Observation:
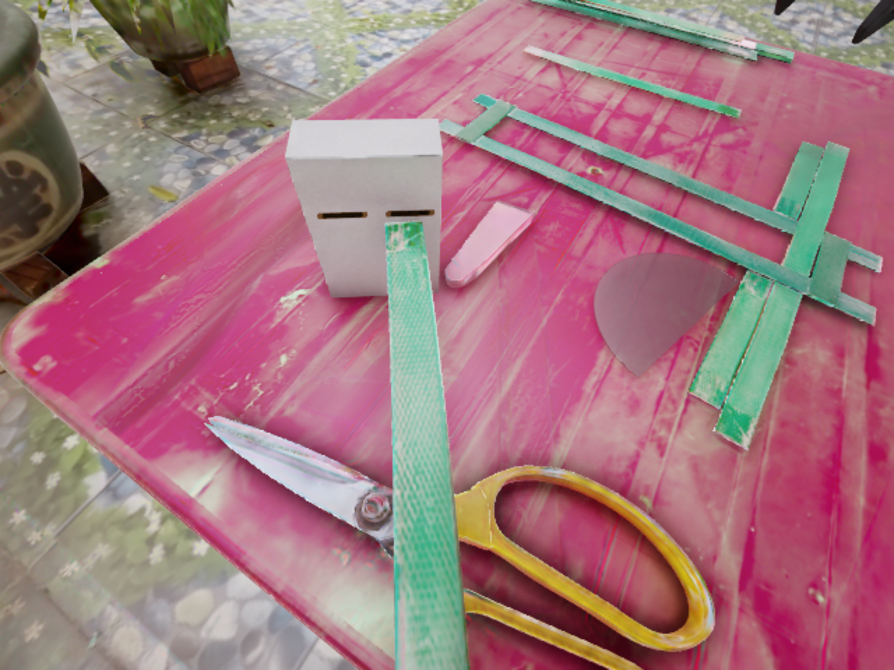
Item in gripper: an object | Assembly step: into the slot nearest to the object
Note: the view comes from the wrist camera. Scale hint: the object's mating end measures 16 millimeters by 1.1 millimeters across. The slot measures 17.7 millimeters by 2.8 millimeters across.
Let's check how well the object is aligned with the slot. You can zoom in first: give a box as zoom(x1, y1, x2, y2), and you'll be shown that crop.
zoom(340, 190, 530, 380)
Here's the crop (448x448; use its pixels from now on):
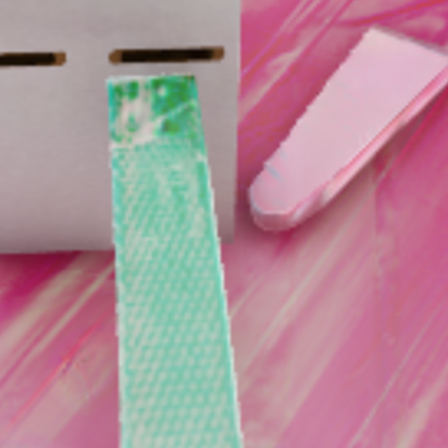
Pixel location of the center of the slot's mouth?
[167, 55]
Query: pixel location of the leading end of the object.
[151, 77]
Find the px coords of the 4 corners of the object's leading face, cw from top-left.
[108, 78], [194, 73], [194, 77], [108, 82]
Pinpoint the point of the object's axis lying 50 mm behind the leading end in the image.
[162, 301]
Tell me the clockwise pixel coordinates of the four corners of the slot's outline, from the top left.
[118, 51], [214, 48], [214, 60], [120, 62]
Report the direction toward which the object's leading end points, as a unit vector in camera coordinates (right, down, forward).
[-0.09, -0.81, 0.59]
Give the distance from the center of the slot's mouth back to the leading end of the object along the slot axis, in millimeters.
12.5 mm
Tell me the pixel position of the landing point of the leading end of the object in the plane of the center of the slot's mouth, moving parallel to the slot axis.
[149, 30]
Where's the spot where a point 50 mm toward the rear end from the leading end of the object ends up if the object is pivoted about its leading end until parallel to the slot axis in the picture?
[161, 314]
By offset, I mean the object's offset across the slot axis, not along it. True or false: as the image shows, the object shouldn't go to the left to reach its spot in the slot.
True
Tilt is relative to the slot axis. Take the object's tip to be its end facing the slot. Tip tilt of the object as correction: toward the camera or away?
As correction, the tip should be tilted 4° toward the camera.
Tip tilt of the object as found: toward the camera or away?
As found, the tip is tilted 4° away from the camera.
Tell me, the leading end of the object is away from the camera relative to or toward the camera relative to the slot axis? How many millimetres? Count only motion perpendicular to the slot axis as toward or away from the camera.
toward, 5.9 mm
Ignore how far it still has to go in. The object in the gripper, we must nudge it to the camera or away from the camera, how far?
Away from the camera, 5.9 mm.
